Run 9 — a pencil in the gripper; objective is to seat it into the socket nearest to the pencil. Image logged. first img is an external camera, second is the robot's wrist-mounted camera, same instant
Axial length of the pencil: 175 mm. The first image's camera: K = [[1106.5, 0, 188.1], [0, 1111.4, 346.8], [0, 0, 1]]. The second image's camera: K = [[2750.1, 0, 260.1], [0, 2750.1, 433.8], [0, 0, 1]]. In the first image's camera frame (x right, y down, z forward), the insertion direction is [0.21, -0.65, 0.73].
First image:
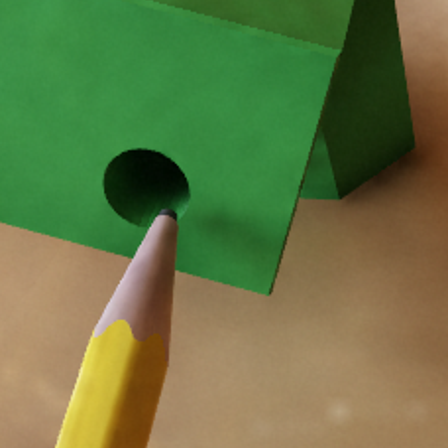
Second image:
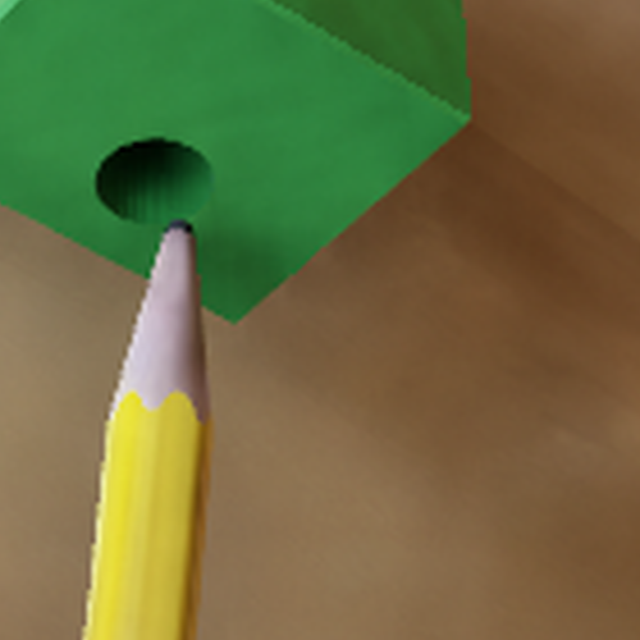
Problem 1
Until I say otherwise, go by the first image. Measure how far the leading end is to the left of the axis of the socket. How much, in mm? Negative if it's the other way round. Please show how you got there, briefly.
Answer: Leading end at [169, 212], socket at [146, 189]
Gap along the axis ≈ 1.7 mm
Pushed straight in, it lands at [174, 202]
Its miss has a component of 30.3 px to the right
Scale that way ≈ 10.89 px/mm
Offset = 30.3 / 10.89 = 2.8 mm
=> -2.8

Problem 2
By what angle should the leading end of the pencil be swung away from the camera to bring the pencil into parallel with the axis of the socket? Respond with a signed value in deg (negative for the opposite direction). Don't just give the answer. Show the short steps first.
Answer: Leading end at [169, 212]
20 mm back along its center line: [116, 389]
If it were straight, that would be at [112, 357]
The difference has a component of 30.9 px further from the camera
At about 8.86 px/mm, that's 30.9 / 8.86 = 3.5 mm
Its back end leans asin(3.5 / 20) = 10° that way, so its leading end points nearer to the camera
=> +10

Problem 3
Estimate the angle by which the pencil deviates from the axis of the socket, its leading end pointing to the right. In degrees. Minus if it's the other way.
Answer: -4

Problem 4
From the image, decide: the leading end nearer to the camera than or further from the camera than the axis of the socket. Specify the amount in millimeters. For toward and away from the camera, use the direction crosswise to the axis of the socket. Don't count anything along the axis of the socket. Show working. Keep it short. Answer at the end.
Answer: The first image: leading end at [169, 212], socket at [146, 189]
The second image: leading end at [181, 221], socket at [155, 182]
Let g be the gap along the axis, d the offset away from the first image's camera, and s the offset to the right in the first image
s ≈ 2.8 mm
In the first image it looks 1.0 mm out along the axis: 0.59 g + 0.8 d - 0.02 s = 1.0
In the second image it looks 1.9 mm across the axis (right is positive): -0.71 d + 0.71 s = 1.9
Solving: g = 1.6 mm, d = 0.1 mm
=> further, 0.1 mm

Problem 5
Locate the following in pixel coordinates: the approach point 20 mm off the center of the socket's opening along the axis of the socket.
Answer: [85, 329]

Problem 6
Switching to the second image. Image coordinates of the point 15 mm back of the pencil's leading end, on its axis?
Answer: [160, 405]

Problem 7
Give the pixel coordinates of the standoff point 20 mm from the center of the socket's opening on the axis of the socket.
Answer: [148, 401]

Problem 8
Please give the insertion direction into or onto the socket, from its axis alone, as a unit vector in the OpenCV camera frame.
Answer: [0.00, -0.77, 0.64]

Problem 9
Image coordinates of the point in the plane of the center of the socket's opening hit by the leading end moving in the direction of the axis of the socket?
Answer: [181, 203]
